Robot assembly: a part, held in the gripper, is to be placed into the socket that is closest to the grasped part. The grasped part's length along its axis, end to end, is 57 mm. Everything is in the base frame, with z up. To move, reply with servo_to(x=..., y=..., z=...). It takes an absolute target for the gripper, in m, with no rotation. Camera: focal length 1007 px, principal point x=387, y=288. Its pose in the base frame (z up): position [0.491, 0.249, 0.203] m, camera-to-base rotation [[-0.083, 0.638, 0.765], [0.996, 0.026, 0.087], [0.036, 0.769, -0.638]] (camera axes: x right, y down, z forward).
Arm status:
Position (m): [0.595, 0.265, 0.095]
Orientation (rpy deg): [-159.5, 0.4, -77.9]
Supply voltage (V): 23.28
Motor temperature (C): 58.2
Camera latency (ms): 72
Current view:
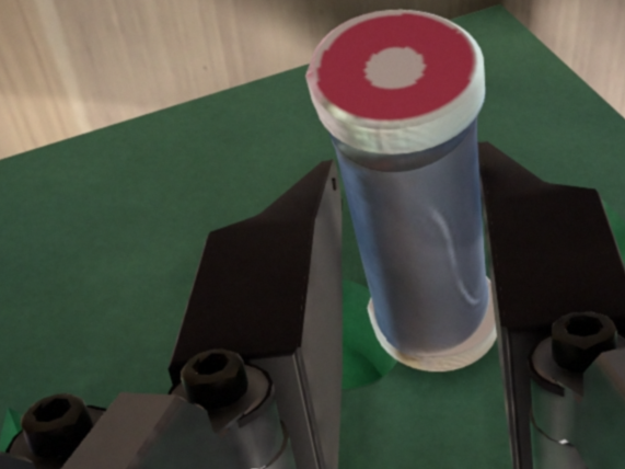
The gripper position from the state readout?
[0.595, 0.265, 0.095]
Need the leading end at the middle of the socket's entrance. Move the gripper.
servo_to(x=0.605, y=0.249, z=0.090)
